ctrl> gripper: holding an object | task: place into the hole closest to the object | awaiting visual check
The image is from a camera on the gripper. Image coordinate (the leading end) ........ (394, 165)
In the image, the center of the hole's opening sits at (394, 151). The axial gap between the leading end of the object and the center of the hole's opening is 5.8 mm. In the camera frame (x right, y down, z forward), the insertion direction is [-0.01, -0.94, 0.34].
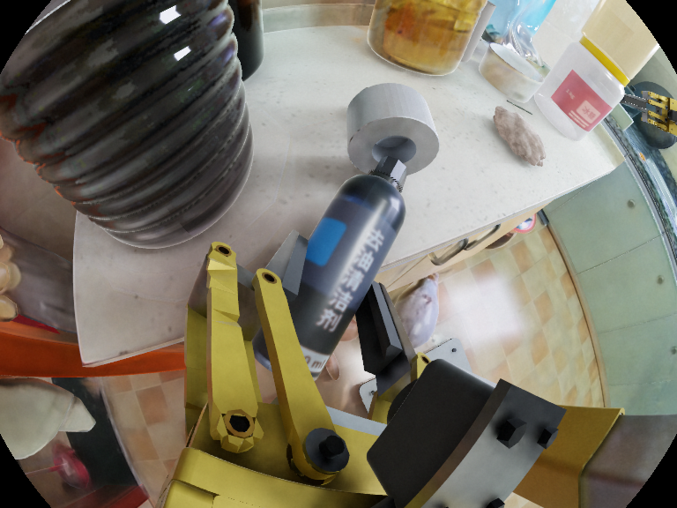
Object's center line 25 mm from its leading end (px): (378, 192)
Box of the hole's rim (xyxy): [371, 135, 416, 165]
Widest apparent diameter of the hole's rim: 45 px
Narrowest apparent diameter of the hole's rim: 29 px
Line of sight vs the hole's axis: 49°
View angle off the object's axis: 59°
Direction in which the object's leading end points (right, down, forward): [0.49, -0.86, 0.14]
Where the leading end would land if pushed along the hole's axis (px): (393, 159)
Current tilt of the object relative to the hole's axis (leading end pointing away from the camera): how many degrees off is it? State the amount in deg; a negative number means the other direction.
-1
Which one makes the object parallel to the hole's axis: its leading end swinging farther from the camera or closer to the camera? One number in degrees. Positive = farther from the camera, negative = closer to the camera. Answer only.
1
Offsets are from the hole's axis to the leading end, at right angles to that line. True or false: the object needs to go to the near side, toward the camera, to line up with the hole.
True
